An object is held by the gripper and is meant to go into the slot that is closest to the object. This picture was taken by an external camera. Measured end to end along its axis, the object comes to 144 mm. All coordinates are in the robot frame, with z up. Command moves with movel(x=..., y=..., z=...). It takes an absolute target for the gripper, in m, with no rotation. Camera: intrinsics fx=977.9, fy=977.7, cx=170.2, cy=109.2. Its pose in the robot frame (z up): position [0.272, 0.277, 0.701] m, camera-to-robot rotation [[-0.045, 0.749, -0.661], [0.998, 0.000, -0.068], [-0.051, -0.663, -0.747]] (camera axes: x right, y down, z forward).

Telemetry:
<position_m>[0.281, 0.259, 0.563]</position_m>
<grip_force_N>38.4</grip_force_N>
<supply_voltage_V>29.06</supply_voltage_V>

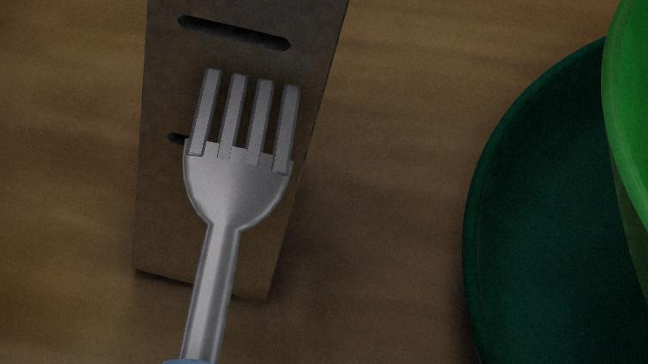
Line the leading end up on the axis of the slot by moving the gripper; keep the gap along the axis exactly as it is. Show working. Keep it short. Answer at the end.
Now at [0.281, 0.259, 0.563]
Move by [-0.001, -0.004, 0.009]
x: 0.281 - 0.001 = 0.280
y: 0.259 - 0.004 = 0.255
z: 0.563 + 0.009 = 0.572
Answer: movel(x=0.280, y=0.255, z=0.572)
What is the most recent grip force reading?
38.4 N
